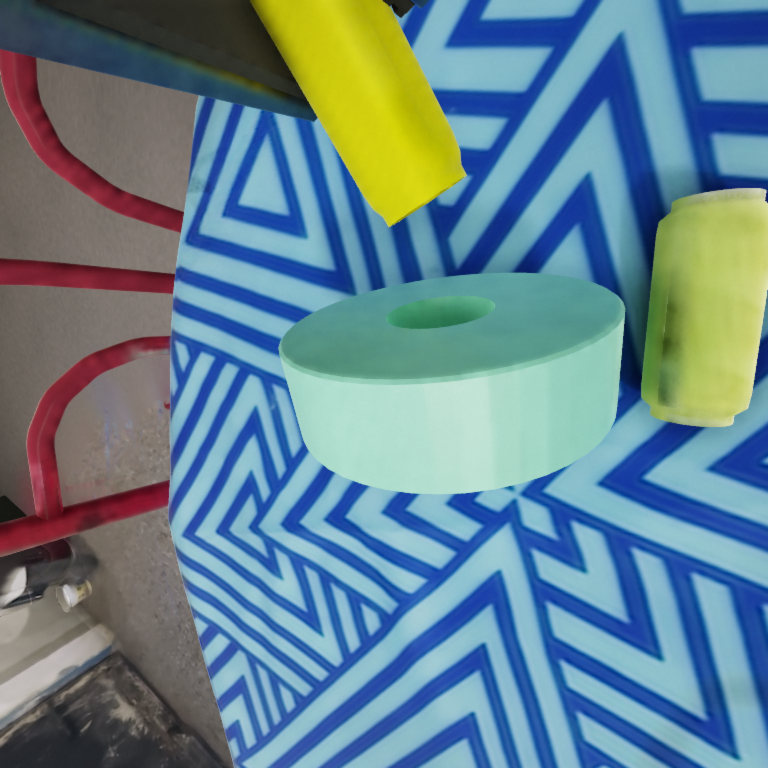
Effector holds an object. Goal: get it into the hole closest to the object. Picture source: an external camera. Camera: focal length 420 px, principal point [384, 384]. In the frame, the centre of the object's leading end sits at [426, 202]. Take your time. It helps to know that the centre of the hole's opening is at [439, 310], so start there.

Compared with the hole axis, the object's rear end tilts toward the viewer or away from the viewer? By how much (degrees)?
4° away

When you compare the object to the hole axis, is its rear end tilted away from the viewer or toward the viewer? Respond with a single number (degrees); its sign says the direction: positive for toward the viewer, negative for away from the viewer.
-4

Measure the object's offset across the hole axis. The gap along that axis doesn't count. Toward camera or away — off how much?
1.9 mm toward the camera.

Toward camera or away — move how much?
1.9 mm away from the camera.

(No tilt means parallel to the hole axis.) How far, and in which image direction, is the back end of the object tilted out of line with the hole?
23° to the left

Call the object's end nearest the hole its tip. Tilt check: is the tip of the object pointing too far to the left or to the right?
right

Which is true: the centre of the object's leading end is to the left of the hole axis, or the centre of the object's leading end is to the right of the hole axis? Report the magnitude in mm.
0.2 mm left
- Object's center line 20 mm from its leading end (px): [374, 106]
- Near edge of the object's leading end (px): [425, 201]
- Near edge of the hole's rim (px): [441, 327]
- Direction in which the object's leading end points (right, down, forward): [0.53, 0.81, 0.26]
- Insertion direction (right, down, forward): [0.16, 0.90, 0.41]
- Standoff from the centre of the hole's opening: 23.5 mm
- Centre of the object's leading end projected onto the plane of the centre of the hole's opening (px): [438, 313]
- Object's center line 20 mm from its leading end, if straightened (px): [414, 85]
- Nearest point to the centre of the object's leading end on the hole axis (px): [427, 201]
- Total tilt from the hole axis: 24°
